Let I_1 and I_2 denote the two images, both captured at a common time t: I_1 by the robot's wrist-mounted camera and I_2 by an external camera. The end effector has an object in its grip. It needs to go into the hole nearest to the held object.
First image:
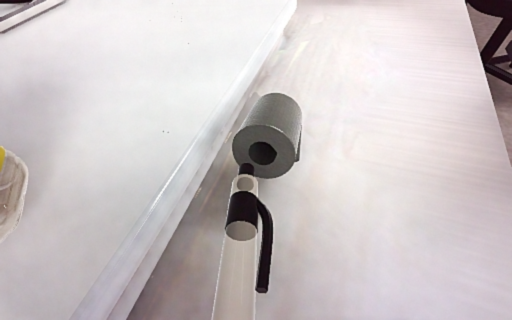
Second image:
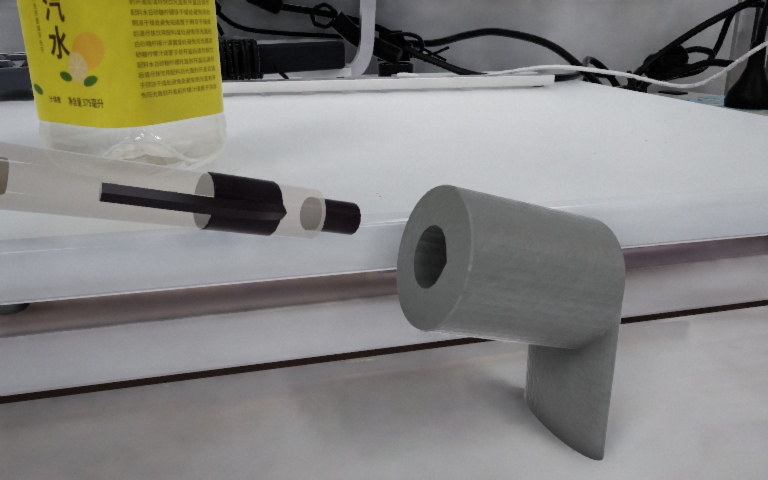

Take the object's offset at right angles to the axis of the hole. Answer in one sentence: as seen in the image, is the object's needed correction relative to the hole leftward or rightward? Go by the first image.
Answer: Its needed correction is rightward.
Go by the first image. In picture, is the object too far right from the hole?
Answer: No
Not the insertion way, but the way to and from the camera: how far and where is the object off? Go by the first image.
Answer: 3.4 mm too close to the camera
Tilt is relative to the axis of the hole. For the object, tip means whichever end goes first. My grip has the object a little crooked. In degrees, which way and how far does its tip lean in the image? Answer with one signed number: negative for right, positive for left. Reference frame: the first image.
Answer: 11.3°
